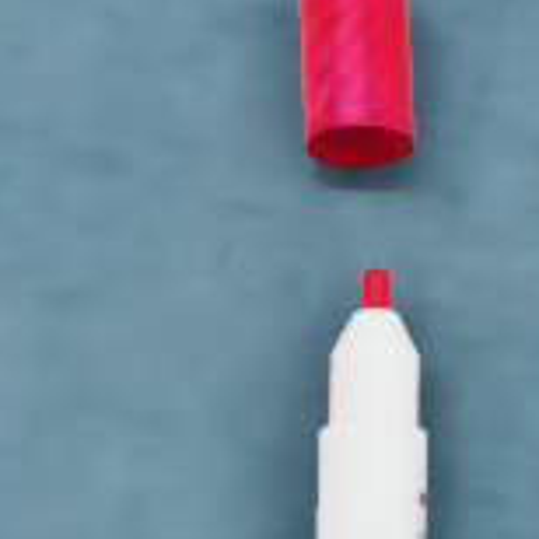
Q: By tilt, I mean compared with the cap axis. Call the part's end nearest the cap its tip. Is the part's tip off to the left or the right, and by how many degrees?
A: The right, 3°

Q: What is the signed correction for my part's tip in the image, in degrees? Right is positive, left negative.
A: -3°

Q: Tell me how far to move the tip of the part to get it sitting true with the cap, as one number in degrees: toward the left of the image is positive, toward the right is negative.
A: 3°

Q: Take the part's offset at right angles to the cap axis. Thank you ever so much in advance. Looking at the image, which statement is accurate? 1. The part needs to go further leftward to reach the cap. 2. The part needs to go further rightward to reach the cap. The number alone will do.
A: 1

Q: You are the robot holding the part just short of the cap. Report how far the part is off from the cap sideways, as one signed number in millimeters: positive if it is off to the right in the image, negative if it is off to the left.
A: +1.6 mm

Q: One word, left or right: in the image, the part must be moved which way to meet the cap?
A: left
